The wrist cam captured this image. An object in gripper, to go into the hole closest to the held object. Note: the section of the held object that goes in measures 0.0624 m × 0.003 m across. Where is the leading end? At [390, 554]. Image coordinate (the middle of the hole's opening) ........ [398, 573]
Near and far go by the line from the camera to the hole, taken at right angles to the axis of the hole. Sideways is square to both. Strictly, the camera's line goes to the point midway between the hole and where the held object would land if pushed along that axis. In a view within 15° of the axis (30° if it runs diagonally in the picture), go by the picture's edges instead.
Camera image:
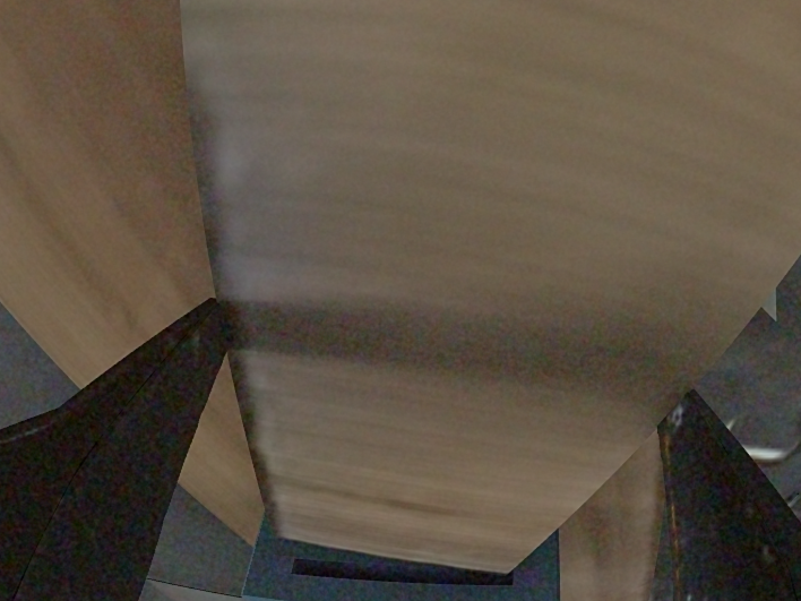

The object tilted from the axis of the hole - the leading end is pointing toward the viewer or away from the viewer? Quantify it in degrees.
13.8° away

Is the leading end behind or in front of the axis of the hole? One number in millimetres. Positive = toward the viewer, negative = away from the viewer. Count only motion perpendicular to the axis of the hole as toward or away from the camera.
0.3
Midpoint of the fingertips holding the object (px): [460, 344]
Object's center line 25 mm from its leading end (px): [404, 520]
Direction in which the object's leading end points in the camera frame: [-0.14, 0.57, 0.81]
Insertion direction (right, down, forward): [0.17, 0.66, 0.73]
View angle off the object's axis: 18.8°
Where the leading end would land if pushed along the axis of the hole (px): [400, 573]
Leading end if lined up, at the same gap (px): [388, 554]
